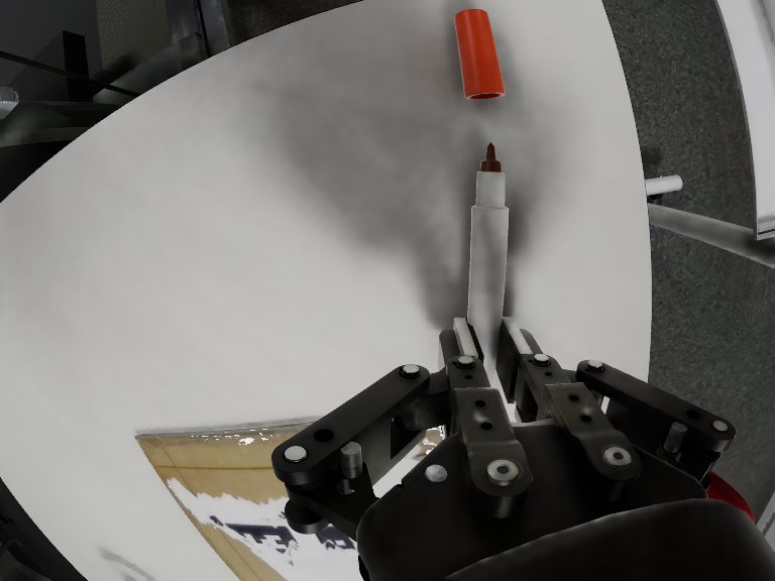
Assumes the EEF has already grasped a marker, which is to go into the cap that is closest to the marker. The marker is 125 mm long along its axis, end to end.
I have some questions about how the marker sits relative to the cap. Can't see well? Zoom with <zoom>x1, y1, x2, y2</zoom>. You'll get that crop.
<zoom>430, 60, 570, 200</zoom>
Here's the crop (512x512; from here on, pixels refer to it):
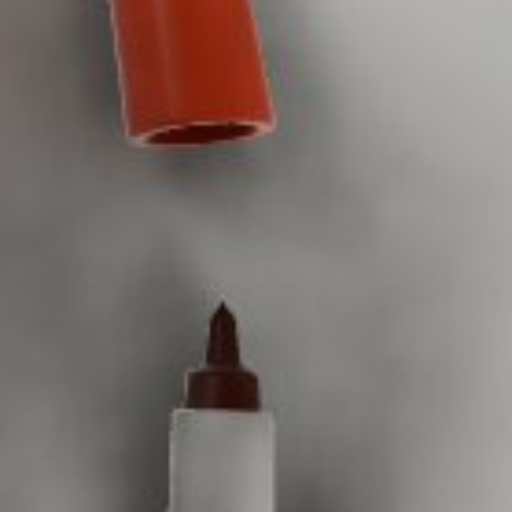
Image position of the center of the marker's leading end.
(222, 301)
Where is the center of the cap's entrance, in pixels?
(201, 134)
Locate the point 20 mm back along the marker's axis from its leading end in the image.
(221, 483)
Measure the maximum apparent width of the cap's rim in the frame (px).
109 px
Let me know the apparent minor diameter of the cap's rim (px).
18 px
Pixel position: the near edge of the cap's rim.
(200, 125)
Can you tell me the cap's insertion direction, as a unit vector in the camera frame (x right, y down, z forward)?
[-0.14, -0.94, -0.30]
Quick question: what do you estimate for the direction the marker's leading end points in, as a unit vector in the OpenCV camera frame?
[-0.02, -0.95, -0.30]
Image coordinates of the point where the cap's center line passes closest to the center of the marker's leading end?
(225, 301)
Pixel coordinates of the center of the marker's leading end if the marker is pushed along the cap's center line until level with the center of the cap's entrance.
(199, 132)
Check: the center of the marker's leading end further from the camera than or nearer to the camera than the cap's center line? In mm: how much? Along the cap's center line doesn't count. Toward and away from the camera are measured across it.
Hard to tell from this view: somewhere between 6.0 mm nearer and 4.0 mm further. A closer look or another angle would help.
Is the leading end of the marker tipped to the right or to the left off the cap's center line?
Right
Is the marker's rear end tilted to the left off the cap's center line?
Yes
